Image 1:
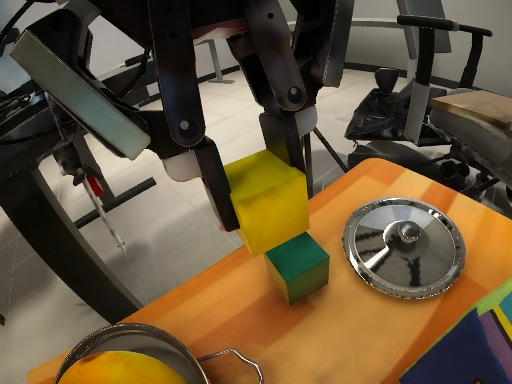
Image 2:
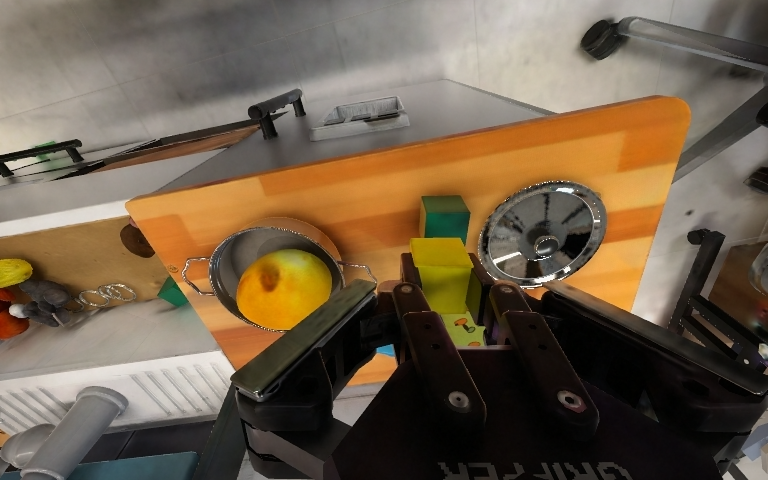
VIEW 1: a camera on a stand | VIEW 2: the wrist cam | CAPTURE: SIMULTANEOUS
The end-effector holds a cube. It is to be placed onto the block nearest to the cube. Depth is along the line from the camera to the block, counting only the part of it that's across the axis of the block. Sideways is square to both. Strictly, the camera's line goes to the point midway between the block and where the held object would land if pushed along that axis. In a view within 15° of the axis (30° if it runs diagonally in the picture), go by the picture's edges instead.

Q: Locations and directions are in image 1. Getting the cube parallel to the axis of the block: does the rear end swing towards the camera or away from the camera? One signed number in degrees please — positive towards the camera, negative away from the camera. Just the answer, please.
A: 1.1
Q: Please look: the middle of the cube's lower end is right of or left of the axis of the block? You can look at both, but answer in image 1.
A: Left
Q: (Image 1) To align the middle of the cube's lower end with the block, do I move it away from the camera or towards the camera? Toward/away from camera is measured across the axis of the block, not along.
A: Away
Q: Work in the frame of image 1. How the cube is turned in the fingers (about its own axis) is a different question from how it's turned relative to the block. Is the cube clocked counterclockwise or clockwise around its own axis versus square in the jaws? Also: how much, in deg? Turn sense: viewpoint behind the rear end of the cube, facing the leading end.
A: 0.8 degrees counterclockwise
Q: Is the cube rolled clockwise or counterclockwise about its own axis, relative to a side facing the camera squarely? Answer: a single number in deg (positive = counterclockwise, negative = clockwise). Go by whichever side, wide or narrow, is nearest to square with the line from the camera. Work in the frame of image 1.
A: 19.5
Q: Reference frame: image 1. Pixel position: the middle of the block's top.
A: (294, 251)
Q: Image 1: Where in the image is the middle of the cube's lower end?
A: (266, 223)
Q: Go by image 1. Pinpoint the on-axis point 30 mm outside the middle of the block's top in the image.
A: (290, 213)
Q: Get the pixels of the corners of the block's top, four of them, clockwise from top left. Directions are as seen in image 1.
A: (260, 246), (301, 226), (331, 256), (286, 282)
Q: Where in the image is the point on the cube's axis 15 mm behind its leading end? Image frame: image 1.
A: (261, 199)
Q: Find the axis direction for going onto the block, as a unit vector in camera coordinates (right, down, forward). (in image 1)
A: [0.17, 0.79, 0.59]
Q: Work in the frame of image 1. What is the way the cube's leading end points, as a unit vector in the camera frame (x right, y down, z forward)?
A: [0.19, 0.80, 0.57]
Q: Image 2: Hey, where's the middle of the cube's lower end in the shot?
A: (433, 260)
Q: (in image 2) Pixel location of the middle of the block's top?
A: (446, 232)
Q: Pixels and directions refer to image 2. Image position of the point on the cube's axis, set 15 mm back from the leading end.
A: (437, 275)
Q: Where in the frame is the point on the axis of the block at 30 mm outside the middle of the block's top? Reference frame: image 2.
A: (455, 257)
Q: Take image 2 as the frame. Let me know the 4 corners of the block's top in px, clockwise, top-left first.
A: (426, 212), (471, 212), (465, 251), (423, 251)
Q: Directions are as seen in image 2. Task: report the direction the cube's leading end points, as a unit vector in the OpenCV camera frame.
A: [-0.01, -0.49, 0.87]
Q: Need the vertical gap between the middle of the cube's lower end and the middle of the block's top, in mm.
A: 32
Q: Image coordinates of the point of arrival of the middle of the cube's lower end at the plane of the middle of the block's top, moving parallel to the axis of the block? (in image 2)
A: (426, 233)
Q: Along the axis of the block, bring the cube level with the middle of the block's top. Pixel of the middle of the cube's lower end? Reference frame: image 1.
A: (274, 263)
